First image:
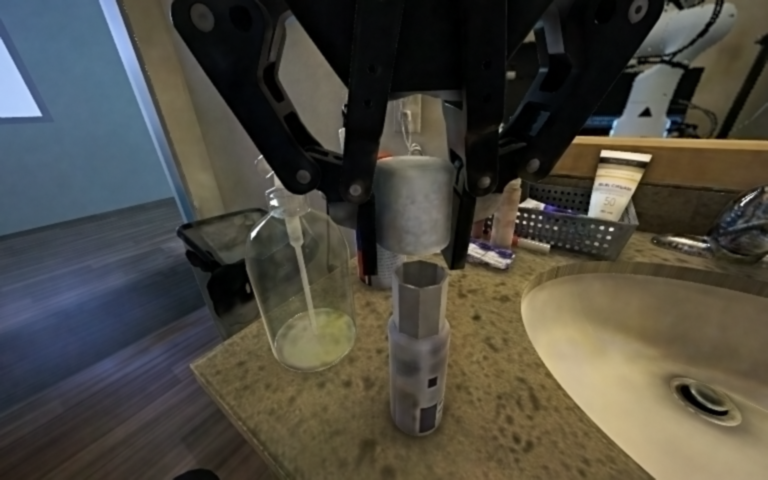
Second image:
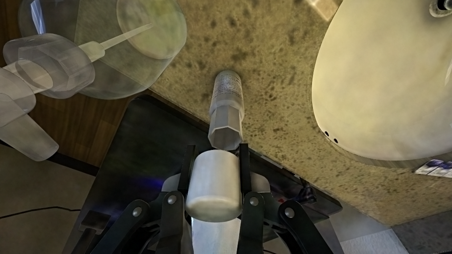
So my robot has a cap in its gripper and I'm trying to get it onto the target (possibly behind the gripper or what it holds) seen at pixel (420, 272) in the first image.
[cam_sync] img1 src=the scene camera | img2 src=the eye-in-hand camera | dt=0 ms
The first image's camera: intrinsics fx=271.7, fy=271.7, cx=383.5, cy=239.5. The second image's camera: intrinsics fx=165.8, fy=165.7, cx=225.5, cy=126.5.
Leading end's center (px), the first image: (411, 239)
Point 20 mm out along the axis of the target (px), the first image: (421, 239)
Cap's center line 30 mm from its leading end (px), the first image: (413, 177)
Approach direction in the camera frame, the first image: [0.03, 0.90, 0.44]
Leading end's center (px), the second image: (217, 163)
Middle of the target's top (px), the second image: (225, 139)
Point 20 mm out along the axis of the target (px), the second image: (224, 157)
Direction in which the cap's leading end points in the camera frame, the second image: [0.01, -0.64, 0.77]
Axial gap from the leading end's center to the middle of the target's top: 22.2 mm
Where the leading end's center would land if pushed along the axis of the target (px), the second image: (219, 143)
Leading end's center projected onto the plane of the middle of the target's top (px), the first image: (411, 278)

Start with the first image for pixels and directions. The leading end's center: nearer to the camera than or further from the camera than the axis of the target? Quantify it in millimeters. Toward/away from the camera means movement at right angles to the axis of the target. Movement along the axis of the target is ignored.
Nearer, 5.4 mm

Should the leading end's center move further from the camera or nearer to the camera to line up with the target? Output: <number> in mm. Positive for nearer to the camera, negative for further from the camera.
-5.4

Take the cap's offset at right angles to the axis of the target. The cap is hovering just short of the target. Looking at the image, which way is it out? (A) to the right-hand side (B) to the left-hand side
B

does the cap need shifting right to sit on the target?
yes
